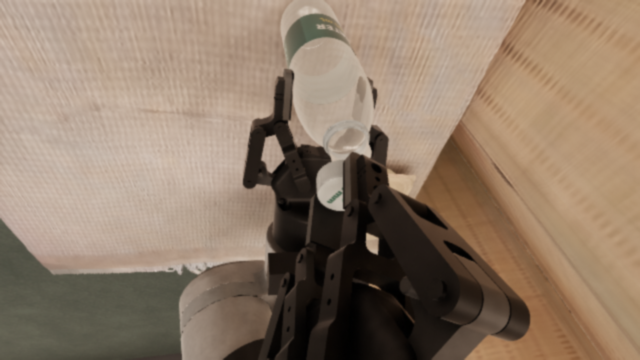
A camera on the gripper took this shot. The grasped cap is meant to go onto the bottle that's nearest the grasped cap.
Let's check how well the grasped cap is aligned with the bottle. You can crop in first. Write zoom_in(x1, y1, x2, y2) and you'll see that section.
zoom_in(290, 100, 420, 230)
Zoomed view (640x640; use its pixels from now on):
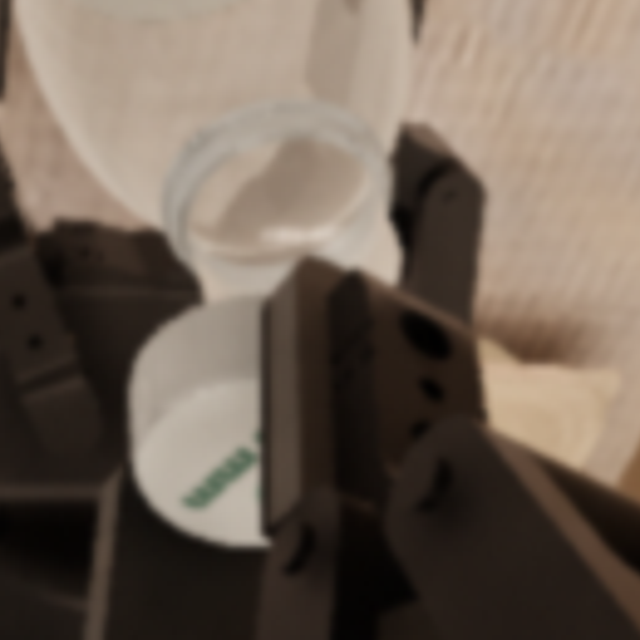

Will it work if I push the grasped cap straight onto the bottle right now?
No. Swing the grasped cap's rear end 8° right and 3° away from the camera, pivoting on its leading end. Shift the grasped cap 9 mm right and 3 mm away from the camera. Then push it straight on.

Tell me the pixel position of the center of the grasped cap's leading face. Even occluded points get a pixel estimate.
[258, 386]

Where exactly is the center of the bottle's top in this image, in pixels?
[303, 277]

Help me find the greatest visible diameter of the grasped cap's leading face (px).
258 px

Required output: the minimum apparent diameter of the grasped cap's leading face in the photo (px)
180 px

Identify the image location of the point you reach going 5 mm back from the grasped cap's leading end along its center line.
[260, 417]

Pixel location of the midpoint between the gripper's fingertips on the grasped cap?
[270, 442]

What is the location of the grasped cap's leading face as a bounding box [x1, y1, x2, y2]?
[130, 291, 388, 471]

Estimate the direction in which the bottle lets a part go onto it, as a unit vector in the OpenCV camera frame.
[-0.14, -0.72, 0.68]

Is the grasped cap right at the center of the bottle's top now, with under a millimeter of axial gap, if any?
No

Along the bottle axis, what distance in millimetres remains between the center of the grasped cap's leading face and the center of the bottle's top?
19 mm

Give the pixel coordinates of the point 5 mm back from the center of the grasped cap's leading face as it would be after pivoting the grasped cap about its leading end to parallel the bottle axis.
[266, 417]

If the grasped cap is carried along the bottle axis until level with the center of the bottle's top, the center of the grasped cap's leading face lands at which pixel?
[230, 280]
